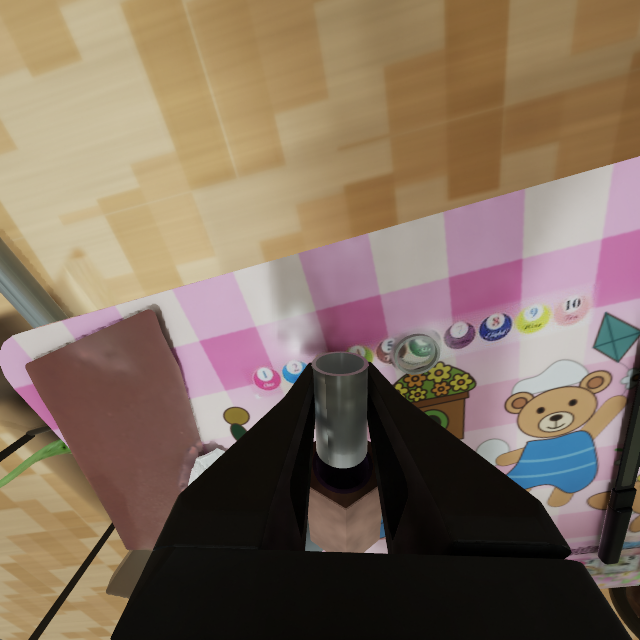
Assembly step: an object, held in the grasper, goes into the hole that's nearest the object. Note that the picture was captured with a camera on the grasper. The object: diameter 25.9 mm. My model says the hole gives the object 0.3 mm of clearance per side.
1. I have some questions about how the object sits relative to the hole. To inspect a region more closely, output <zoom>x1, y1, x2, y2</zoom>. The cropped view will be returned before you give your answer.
<zoom>210, 310, 420, 520</zoom>
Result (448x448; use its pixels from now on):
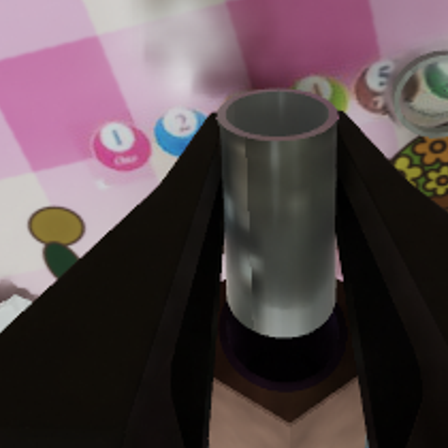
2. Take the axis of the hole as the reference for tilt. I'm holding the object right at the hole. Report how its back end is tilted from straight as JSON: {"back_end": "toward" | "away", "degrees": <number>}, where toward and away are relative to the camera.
{"back_end": "away", "degrees": 7}
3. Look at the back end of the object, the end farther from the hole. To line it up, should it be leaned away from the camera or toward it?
Toward it
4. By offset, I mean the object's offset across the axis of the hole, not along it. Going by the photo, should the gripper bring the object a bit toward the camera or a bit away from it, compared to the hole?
A bit toward the camera, 3.5 mm.
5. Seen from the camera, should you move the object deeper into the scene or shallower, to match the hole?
Shallower
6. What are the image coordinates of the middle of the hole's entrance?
(282, 324)
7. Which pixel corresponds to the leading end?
(280, 290)
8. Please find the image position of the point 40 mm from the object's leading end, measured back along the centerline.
(277, 140)
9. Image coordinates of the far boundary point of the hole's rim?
(280, 276)
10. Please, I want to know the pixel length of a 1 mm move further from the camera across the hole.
3.9
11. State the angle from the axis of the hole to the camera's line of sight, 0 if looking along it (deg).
36°
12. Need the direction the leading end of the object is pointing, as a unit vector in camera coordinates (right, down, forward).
[0.04, 0.97, 0.26]
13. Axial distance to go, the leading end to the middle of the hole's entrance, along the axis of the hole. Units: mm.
6.9 mm
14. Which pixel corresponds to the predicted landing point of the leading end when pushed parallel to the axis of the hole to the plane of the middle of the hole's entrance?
(281, 311)
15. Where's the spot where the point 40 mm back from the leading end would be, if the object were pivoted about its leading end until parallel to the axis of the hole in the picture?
(277, 154)
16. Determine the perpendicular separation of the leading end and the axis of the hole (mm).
3.5 mm
